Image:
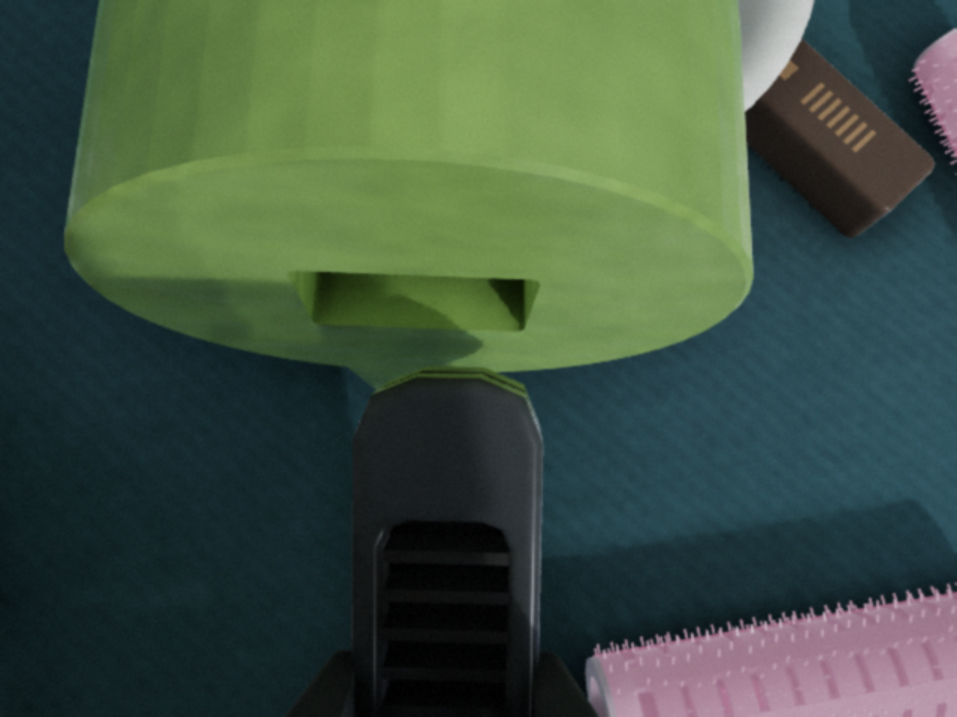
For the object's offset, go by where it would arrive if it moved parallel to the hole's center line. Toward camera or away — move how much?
3.3 mm toward the camera.
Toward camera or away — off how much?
3.3 mm away from the camera.
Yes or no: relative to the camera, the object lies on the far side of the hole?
Yes
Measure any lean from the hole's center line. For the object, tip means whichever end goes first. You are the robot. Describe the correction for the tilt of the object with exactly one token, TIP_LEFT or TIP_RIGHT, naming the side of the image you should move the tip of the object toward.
TIP_RIGHT
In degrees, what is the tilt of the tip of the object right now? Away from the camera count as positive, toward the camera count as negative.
-18°
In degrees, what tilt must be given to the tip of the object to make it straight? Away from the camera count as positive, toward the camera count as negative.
+18°
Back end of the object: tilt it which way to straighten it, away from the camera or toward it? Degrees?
Toward the camera, 18°
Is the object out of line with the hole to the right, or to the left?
right
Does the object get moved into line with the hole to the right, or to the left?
left
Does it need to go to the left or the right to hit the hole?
left
